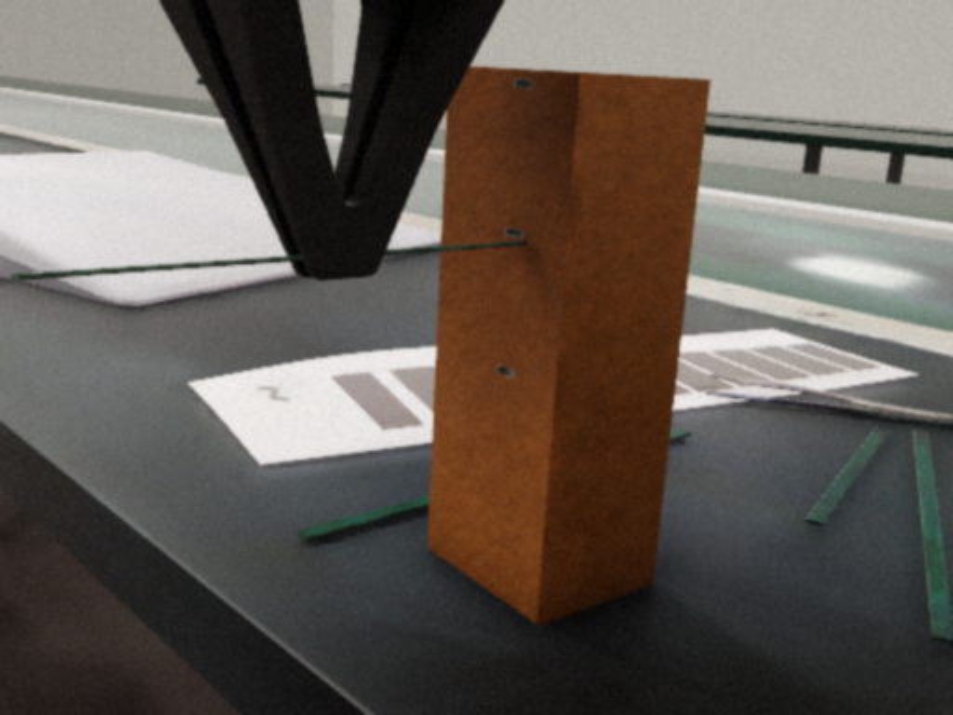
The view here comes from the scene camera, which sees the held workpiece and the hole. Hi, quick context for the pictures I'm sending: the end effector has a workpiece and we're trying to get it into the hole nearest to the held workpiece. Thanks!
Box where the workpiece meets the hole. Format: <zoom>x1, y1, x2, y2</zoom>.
<zoom>390, 140, 580, 330</zoom>
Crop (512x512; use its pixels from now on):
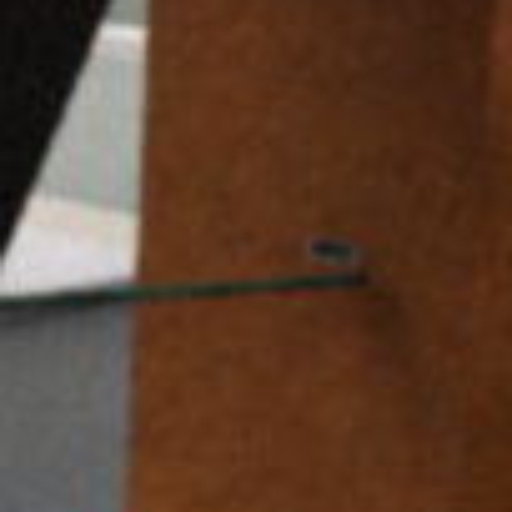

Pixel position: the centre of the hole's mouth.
(331,252)

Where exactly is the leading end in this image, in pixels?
(348,279)

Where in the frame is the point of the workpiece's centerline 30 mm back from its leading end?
(53,299)

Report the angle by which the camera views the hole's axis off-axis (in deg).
51.0°

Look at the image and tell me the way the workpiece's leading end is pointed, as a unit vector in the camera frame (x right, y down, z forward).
[0.80, -0.12, 0.59]

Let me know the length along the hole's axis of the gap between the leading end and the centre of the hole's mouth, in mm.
0.6 mm

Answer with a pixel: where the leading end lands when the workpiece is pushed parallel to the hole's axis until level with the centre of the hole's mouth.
(353,279)

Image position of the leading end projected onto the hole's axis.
(326,252)

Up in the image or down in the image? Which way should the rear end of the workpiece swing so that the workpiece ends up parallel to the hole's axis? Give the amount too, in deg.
down, 0.3°

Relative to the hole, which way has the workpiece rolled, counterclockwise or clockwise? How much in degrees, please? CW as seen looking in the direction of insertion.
Can't tell exactly from this view: probably between 1.0° clockwise and 31.0° counterclockwise. I'd look again from closer, or from another side.

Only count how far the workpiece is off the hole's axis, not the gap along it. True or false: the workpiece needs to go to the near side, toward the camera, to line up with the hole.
False

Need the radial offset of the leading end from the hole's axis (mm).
3.7 mm
